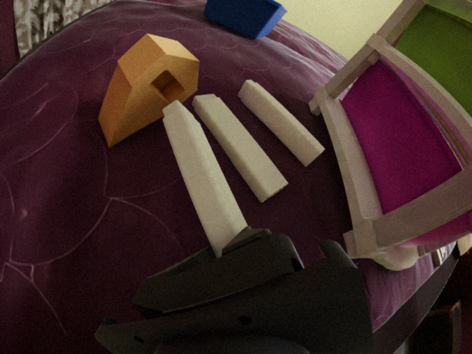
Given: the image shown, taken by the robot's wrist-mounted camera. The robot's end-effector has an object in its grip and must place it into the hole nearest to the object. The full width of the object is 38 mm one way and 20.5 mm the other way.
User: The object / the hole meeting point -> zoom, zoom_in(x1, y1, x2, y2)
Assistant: zoom_in(90, 10, 350, 270)
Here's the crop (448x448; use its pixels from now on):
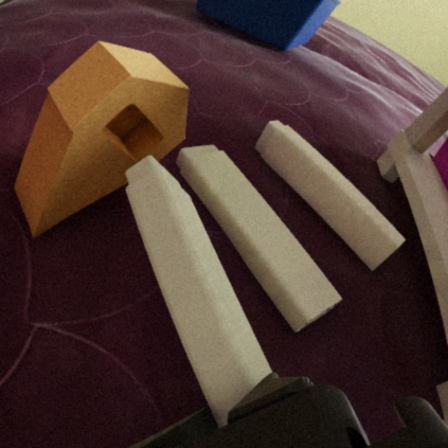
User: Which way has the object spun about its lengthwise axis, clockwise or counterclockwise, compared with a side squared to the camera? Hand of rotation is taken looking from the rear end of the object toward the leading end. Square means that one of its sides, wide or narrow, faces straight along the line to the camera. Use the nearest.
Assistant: counterclockwise
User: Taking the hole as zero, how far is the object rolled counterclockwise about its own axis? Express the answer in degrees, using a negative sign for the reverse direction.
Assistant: 0.0
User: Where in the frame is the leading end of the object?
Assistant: (153, 178)
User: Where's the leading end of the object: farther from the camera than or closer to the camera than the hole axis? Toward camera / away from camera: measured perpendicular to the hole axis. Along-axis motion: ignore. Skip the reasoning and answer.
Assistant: farther
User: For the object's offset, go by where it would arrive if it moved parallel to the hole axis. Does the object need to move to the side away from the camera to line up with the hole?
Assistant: No
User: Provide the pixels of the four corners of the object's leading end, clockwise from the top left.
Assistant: (123, 172), (150, 154), (180, 184), (157, 199)
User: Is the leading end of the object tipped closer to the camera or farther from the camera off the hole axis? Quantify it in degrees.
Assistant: 4.5° farther
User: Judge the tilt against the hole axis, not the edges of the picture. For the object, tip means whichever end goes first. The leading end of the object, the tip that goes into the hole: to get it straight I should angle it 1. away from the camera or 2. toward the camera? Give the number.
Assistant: 2
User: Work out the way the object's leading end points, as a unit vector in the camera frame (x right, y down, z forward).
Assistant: [-0.42, -0.86, 0.29]
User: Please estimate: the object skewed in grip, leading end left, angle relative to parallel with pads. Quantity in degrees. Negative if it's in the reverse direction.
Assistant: 0.0
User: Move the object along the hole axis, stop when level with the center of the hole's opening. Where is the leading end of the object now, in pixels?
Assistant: (133, 150)
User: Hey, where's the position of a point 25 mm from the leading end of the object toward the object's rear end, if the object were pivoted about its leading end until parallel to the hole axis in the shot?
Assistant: (177, 210)
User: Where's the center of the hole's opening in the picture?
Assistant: (134, 134)
